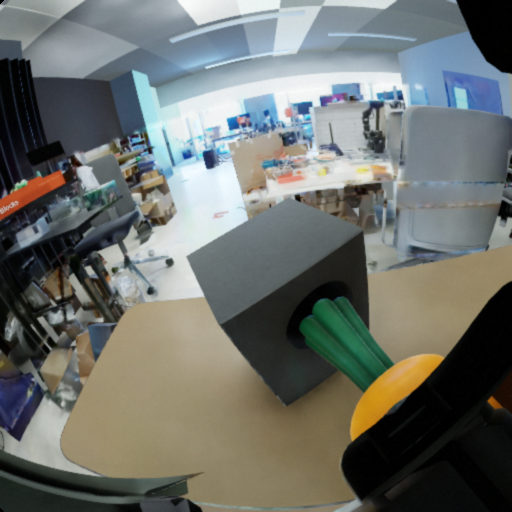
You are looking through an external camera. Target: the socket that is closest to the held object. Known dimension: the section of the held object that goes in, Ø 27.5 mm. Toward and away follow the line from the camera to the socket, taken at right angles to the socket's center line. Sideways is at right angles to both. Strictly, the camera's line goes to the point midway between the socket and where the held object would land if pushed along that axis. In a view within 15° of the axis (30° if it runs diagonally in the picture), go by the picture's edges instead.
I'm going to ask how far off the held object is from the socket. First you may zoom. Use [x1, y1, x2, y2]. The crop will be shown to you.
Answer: [200, 190, 430, 420]
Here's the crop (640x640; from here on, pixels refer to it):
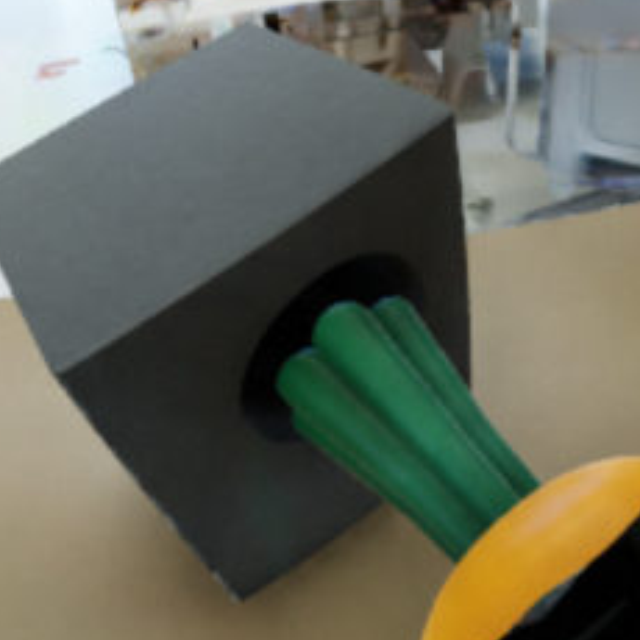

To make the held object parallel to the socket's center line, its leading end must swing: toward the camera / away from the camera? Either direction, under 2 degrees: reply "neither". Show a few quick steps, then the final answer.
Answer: If it were straight, the held object would be seen about 57° from end-on
It's seen about 50° from end-on
Its back end leans 57 - 50 = 7° toward the camera, so its leading end points away from the camera
Answer: Toward

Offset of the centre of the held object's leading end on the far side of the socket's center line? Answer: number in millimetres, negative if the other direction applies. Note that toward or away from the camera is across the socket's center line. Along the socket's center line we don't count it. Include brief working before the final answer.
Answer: Leading end at x=345, y=359, socket at x=340, y=354
Gap along the axis ≈ 3.2 mm
Pushed straight in, it lands at x=329, y=344
Its miss has a component of 14.7 px toward the camera
Scale that way ≈ 4.39 px/mm
Offset = 14.7 / 4.39 = 3.3 mm
Answer: -3.3

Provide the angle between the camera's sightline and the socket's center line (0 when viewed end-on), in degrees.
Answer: 56 degrees

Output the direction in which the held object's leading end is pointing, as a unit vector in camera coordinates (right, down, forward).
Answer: [-0.31, -0.36, 0.88]

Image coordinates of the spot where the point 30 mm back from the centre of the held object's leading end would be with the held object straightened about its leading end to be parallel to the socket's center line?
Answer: x=521, y=524
